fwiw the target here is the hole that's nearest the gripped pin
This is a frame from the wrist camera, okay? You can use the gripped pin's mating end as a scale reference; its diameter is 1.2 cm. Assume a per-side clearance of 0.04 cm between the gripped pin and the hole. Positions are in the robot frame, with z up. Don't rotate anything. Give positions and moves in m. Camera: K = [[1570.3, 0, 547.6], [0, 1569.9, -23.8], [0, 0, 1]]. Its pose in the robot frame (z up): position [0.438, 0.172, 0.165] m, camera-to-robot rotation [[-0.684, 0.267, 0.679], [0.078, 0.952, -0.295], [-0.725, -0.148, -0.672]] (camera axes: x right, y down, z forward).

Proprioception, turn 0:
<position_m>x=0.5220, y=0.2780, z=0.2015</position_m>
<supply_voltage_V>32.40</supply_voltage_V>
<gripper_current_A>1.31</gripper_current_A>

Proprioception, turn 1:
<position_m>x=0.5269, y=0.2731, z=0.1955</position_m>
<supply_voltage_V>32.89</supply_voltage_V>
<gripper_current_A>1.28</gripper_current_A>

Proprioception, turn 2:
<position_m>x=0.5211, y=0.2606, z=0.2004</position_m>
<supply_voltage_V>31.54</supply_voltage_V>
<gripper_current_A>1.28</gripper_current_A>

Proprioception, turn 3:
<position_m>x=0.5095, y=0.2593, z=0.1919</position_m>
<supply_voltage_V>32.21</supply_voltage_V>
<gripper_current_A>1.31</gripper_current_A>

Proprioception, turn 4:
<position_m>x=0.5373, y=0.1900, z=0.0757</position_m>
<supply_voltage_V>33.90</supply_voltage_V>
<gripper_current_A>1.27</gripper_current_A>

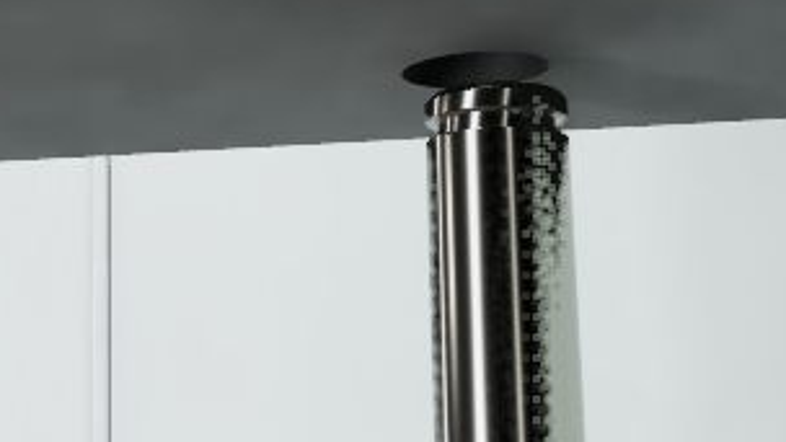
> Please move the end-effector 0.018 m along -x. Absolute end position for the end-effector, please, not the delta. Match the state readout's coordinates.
x=0.5193, y=0.1900, z=0.0757
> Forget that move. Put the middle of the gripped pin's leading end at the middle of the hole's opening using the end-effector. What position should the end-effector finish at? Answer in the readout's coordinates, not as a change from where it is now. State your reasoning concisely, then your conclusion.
Now at x=0.5373, y=0.1900, z=0.0757
Move by x=0.0022, y=-0.0028, z=0.0000
x: 0.5373 + 0.0022 = 0.5395
y: 0.1900 - 0.0028 = 0.1872
z: 0.0757 + 0.0000 = 0.0757
Answer: x=0.5395, y=0.1872, z=0.0757
